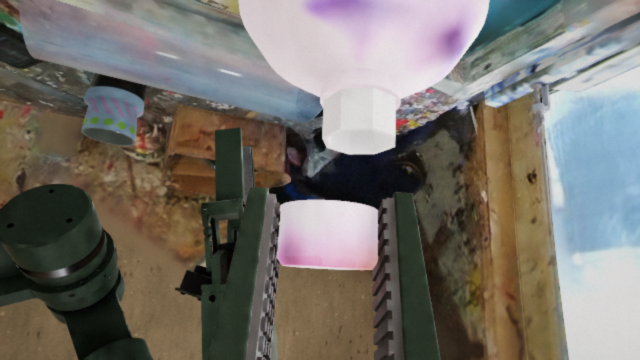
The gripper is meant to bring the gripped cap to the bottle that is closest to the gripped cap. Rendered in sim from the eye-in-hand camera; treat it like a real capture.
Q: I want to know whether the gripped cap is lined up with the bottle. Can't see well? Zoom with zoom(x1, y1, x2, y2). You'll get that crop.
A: zoom(250, 60, 510, 320)
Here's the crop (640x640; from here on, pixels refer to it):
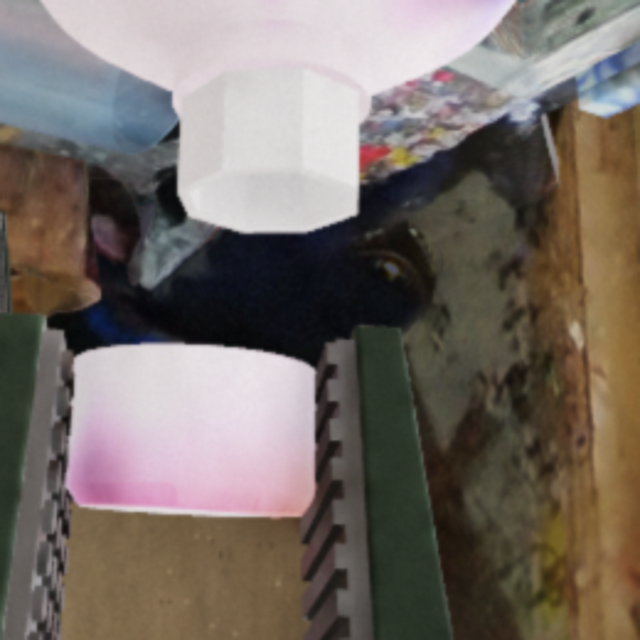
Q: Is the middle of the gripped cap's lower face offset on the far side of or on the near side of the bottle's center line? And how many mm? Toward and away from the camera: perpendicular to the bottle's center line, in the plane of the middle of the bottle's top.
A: 0.5 mm to the near side
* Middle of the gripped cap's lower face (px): (194, 369)
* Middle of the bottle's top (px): (268, 203)
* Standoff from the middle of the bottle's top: 20.7 mm
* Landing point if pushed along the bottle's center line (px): (202, 199)
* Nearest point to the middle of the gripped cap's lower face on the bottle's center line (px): (264, 372)
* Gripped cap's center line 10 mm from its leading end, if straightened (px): (190, 457)
